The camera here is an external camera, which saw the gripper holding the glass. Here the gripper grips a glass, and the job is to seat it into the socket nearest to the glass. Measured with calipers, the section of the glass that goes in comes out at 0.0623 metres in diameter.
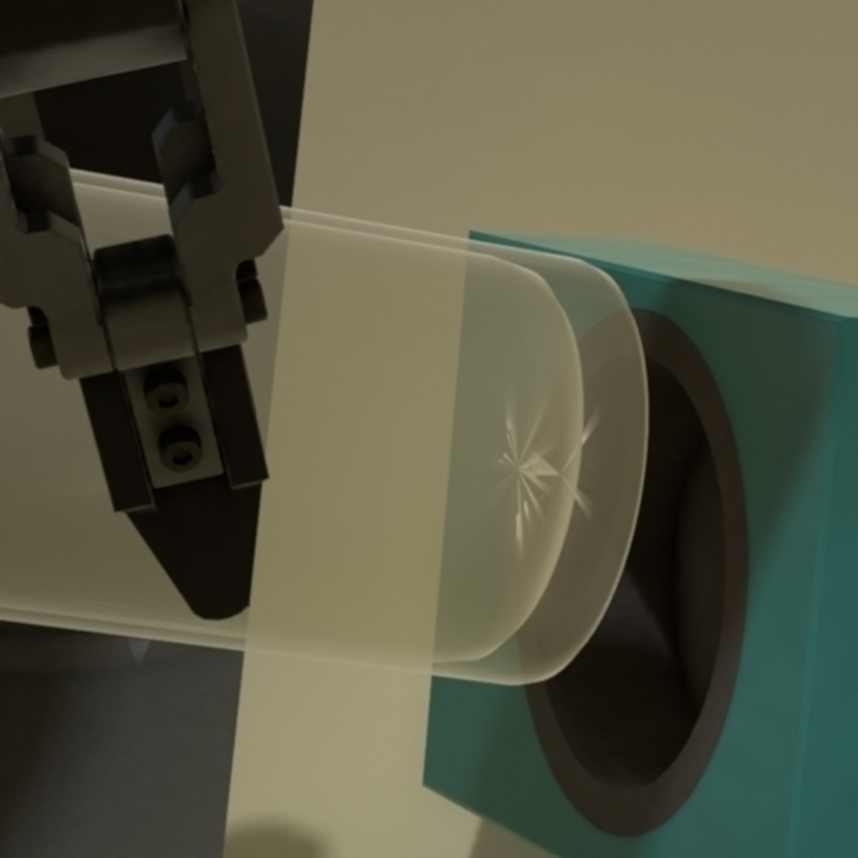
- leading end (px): [568, 475]
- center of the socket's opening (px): [624, 572]
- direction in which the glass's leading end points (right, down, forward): [0.91, 0.13, 0.40]
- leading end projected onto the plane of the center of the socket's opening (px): [608, 477]
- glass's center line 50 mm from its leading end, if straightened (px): [244, 465]
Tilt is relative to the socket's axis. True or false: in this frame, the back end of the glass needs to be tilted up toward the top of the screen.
False
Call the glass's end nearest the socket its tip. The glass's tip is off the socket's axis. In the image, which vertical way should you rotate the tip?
Up
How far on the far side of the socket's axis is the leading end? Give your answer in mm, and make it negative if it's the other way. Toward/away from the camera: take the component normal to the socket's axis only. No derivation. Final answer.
6
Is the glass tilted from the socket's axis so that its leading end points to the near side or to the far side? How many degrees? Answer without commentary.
near side, 3 degrees
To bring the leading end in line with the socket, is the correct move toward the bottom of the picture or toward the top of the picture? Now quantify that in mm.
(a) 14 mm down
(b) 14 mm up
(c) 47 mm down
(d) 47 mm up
a
